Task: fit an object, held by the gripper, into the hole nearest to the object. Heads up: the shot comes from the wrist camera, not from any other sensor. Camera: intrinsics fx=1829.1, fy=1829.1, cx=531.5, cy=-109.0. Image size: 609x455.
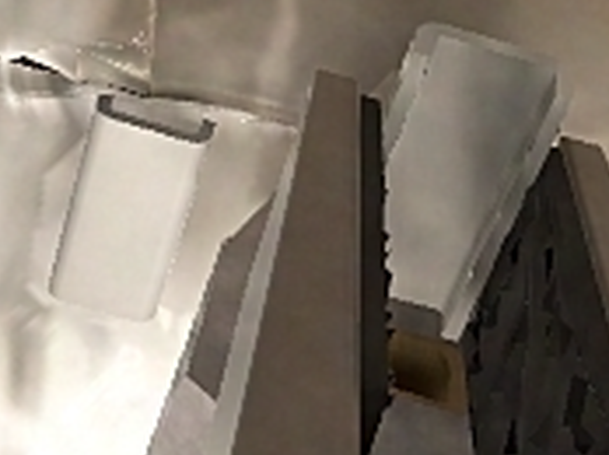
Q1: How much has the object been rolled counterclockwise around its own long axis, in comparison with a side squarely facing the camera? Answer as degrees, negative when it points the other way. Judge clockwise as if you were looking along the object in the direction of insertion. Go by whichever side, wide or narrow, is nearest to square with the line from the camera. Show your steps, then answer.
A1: Across its leading end, its midline runs from (314, 282) to (459, 322)
Square to the camera, that would run from (318, 271) to (457, 333)
So it's rolled about 12° counterclockwise
=> 12

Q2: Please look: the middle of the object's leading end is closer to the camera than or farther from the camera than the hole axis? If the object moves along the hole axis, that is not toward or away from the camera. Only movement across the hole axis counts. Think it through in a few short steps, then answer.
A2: Leading end at (387, 302), hole at (368, 352)
Gap along the axis ≈ 2.8 mm
Pushed straight in, it lands at (378, 322)
Its miss has a component of 30.8 px farther from the camera
Scale that way ≈ 7.78 px/mm
Offset = 30.8 / 7.78 = 4.0 mm
=> farther

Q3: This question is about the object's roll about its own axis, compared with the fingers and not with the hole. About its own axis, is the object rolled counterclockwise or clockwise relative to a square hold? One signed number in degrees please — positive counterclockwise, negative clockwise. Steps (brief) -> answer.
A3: Across its leading end, its midline runs from (314, 282) to (459, 322)
Square in the fingers, that would run from (314, 283) to (459, 321)
So it's rolled about 0°
=> 0

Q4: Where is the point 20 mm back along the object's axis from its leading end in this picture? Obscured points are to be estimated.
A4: (453, 153)

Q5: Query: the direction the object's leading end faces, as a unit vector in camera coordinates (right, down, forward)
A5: [-0.33, 0.78, 0.53]

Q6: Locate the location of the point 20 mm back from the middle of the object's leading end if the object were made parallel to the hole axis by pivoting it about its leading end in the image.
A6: (455, 148)
